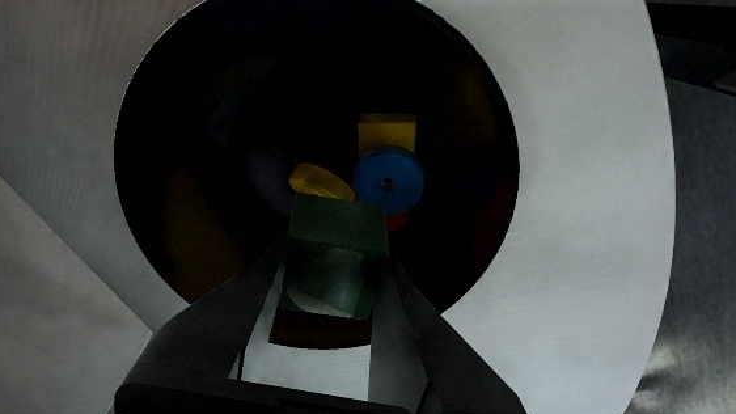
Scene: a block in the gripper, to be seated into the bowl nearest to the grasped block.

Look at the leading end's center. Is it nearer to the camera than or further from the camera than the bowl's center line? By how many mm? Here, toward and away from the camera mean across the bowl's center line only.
further, 10.5 mm
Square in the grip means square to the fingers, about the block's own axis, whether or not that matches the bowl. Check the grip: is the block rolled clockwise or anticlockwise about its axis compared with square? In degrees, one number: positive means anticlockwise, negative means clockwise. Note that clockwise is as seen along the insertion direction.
+1
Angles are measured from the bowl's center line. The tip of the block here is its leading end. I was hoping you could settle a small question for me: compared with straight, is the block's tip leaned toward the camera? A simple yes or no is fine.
Yes
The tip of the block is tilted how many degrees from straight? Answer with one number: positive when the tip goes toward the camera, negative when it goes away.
+7°
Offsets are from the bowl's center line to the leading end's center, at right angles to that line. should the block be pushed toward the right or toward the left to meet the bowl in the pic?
toward the left
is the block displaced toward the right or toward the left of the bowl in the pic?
toward the right
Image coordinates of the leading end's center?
[333, 234]
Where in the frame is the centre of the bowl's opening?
[313, 206]
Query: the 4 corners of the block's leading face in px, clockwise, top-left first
[296, 191], [384, 205], [365, 271], [286, 259]
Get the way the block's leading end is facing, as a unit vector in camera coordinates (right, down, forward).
[0.04, -0.61, 0.79]
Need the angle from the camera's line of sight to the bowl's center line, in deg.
27°
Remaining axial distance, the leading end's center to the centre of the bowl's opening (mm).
3.7 mm
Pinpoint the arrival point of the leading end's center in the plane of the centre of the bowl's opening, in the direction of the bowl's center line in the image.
[333, 229]
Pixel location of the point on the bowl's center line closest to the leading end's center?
[313, 210]
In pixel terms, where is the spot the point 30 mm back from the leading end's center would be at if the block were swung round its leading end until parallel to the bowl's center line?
[330, 274]
